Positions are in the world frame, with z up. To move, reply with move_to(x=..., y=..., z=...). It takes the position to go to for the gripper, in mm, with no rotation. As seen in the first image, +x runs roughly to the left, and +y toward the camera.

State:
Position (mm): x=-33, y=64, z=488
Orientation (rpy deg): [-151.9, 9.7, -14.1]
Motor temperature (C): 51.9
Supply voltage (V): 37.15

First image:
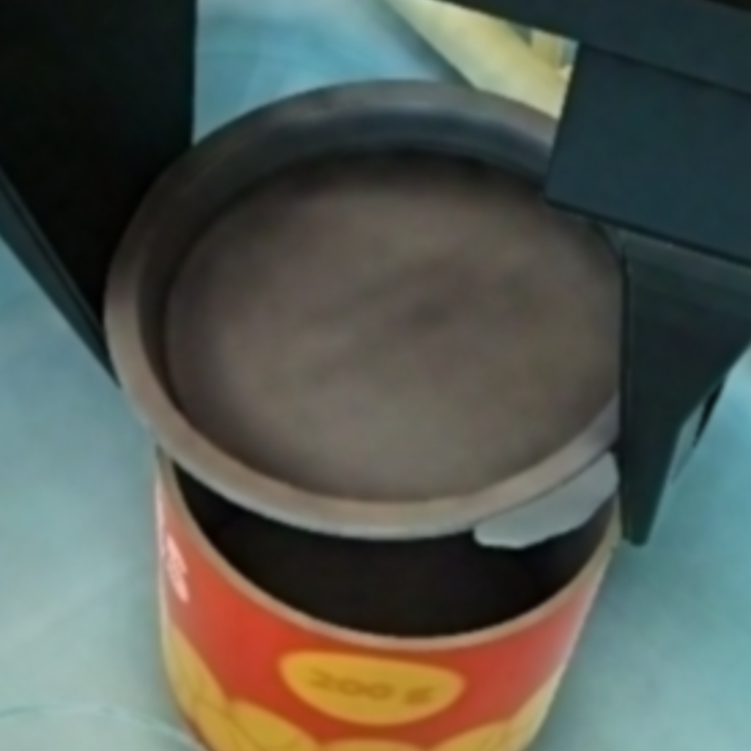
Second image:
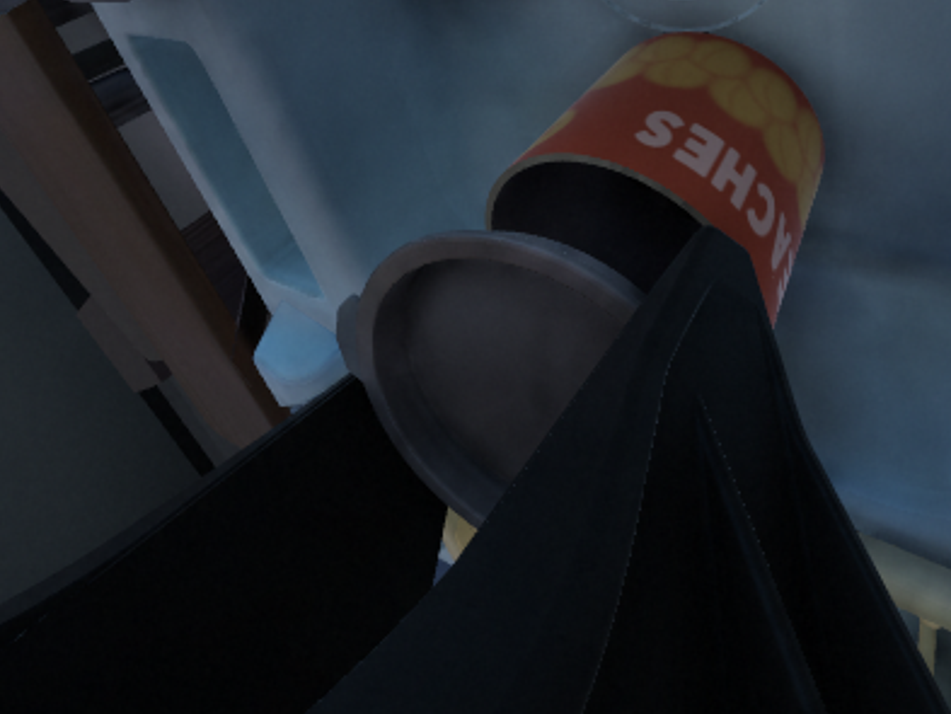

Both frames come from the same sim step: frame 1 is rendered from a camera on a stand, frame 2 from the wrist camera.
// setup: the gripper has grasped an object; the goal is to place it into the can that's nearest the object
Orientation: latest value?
[-151.9, 9.7, -14.1]
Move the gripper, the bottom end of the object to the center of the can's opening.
move_to(x=-36, y=62, z=462)
